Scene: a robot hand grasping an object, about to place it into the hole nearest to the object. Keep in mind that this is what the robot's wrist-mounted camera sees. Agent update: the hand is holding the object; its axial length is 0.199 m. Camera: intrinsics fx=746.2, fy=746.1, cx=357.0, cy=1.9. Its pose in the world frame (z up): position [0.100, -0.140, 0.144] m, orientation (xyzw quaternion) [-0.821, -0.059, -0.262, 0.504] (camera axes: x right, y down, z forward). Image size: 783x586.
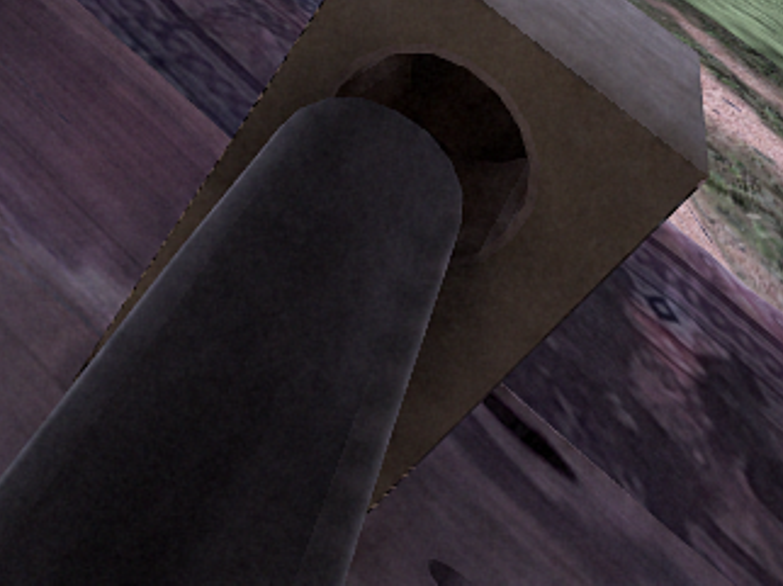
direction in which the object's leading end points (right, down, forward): [0.31, -0.37, 0.88]
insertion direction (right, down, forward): [0.39, -0.16, 0.90]
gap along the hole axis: 0.52 cm
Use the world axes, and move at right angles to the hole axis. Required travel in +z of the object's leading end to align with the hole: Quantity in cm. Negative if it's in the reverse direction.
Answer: 0.49
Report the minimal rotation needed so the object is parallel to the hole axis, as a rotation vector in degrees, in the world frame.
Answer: [-6, 5, -10]
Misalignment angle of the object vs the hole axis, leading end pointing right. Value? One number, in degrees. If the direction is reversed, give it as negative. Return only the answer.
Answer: -4
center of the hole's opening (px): [421, 157]
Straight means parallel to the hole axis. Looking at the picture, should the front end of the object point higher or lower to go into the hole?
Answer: lower
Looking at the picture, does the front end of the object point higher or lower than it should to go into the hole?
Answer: higher
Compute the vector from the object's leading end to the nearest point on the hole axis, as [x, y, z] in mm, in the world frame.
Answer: [2.5, -1.9, 4.9]
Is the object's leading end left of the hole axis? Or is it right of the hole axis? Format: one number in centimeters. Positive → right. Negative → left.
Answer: -0.53
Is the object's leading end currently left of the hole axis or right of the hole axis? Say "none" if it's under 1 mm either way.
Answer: left
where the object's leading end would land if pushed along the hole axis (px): [378, 170]
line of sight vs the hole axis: 28 degrees
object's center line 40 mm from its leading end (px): [176, 537]
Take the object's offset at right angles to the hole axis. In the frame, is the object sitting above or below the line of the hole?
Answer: Below
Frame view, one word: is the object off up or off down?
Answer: down
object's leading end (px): [362, 186]
